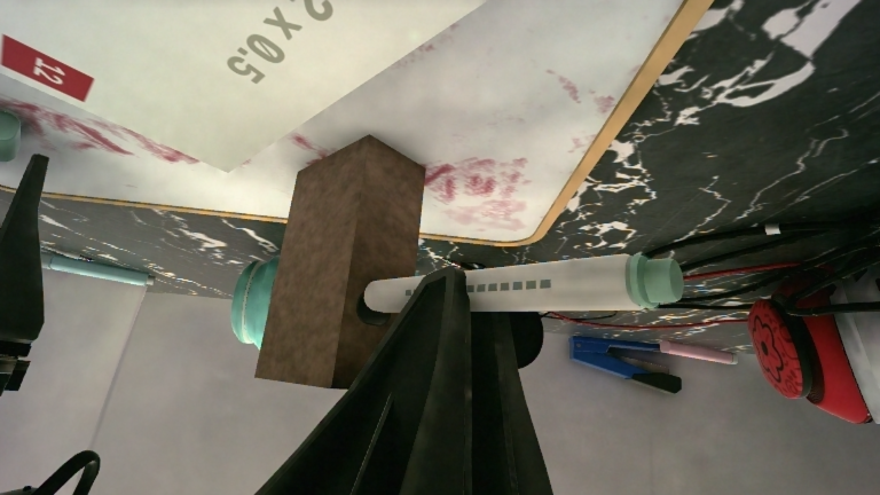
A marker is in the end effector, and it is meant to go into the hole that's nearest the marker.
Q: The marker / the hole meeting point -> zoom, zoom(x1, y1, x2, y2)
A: zoom(320, 230, 440, 350)
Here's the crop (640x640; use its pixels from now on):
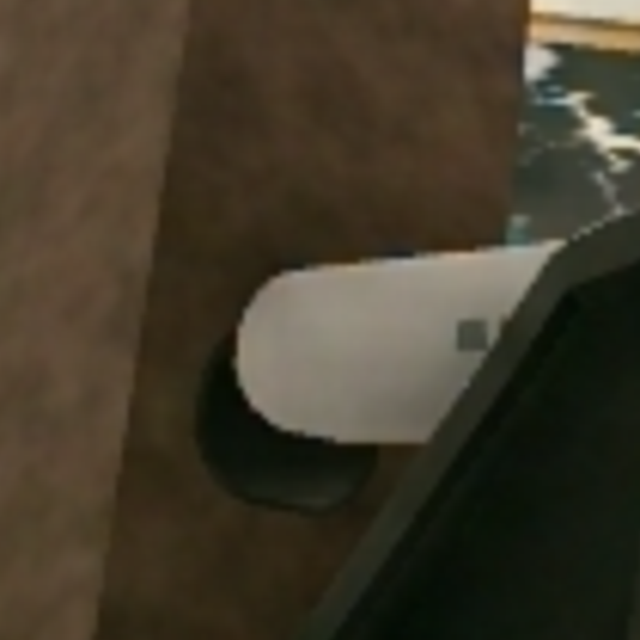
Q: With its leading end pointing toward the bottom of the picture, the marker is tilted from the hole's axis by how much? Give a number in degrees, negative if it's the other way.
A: -2
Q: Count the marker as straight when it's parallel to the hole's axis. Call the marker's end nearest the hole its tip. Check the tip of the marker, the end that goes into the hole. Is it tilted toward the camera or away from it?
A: Away from it
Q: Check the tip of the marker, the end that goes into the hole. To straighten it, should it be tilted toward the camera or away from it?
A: Toward the camera
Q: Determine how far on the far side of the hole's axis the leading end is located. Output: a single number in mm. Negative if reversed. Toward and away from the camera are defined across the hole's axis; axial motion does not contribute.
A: -2.5
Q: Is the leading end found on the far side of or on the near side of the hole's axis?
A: Near side
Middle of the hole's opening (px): (291, 418)
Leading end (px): (314, 357)
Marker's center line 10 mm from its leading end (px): (410, 352)
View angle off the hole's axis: 39 degrees
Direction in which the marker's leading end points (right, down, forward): [-0.69, 0.12, 0.71]
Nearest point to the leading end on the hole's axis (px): (348, 414)
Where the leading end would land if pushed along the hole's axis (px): (257, 363)
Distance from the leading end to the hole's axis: 4.6 mm
